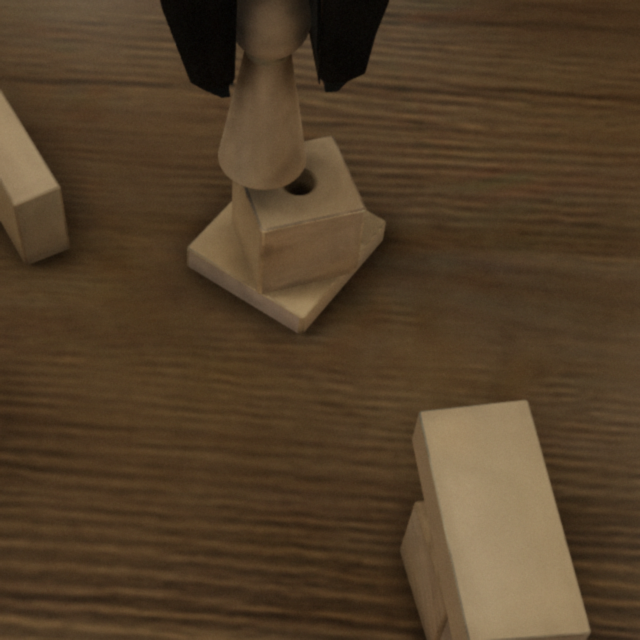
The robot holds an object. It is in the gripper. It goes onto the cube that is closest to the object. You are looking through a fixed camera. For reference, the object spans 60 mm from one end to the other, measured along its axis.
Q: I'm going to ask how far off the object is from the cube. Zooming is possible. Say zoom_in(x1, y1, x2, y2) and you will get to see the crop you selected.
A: zoom_in(80, 0, 430, 350)
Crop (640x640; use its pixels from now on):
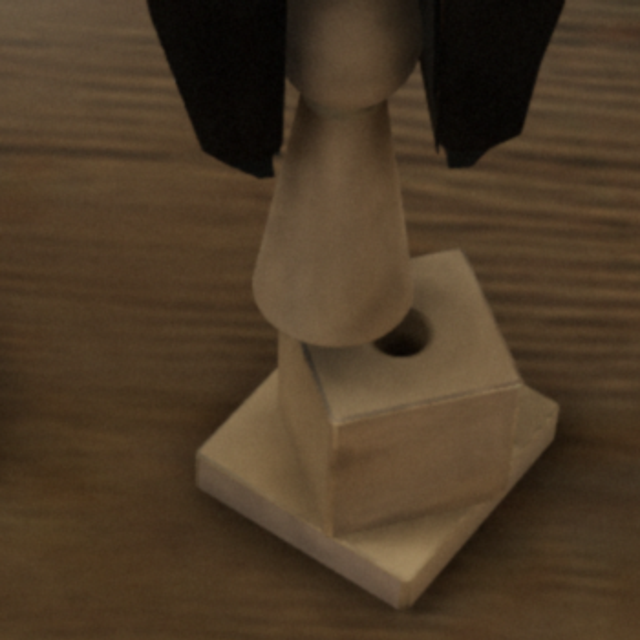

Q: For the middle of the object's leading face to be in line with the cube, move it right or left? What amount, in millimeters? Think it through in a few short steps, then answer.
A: Lower end at [333, 289], cube at [400, 332]
Gap along the axis ≈ 8.4 mm
Pushed straight on, it lands at [331, 325]
Its miss has a component of 68.9 px left
Scale that way ≈ 6.48 px/mm
Offset = 68.9 / 6.48 = 10.6 mm
Answer: 10.6 mm right

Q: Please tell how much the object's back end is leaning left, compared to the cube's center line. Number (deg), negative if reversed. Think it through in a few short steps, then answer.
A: Lower end at [333, 289]
50 mm back along its center line: [347, 31]
If it were straight, that would be at [343, 36]
The difference has a component of 3.5 px right
At about 7.5 px/mm, that's 3.5 / 7.5 = 0.5 mm
Its back end leans asin(0.5 / 50) = 1° that way, so its lower end points left
Answer: -1

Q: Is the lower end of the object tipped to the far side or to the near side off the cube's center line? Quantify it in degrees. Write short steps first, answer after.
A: Lower end at [333, 289]
50 mm back along its center line: [347, 31]
If it were straight, that would be at [343, 36]
The difference has a component of 5.4 px to the far side
At about 5.13 px/mm, that's 5.4 / 5.13 = 1.1 mm
Its back end leans asin(1.1 / 50) = 1° that way, so its lower end points to the near side
Answer: 1° to the near side

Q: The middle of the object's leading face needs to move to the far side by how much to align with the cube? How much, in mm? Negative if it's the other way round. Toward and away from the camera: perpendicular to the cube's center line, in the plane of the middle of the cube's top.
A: -0.4

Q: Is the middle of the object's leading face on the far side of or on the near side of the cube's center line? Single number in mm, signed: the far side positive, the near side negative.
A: +0.4

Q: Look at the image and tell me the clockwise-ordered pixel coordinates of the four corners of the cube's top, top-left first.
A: [276, 282], [464, 244], [526, 382], [331, 425]

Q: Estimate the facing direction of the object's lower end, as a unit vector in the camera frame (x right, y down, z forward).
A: [-0.08, 0.58, 0.81]

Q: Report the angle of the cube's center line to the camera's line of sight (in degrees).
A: 41

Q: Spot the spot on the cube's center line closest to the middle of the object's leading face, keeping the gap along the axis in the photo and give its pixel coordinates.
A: [403, 295]
